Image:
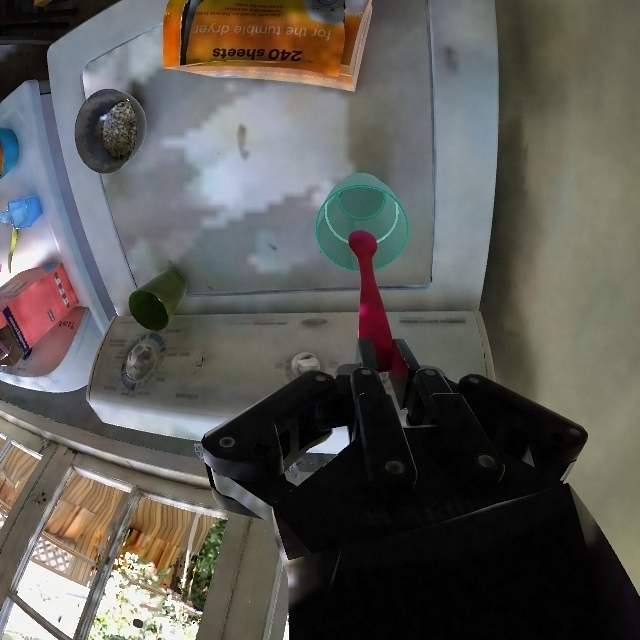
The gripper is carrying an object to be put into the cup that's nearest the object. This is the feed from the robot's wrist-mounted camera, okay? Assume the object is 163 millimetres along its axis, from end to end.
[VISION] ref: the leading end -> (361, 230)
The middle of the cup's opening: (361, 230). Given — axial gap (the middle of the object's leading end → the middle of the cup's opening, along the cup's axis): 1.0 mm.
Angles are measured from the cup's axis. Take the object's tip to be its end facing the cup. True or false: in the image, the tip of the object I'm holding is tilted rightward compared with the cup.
False
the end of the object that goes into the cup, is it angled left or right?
left
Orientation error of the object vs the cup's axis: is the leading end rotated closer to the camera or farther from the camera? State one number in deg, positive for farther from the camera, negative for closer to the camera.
-7
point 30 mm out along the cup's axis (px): (361, 242)
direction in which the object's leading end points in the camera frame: [0.05, -0.67, 0.74]
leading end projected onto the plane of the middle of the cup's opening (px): (361, 230)
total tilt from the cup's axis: 8°
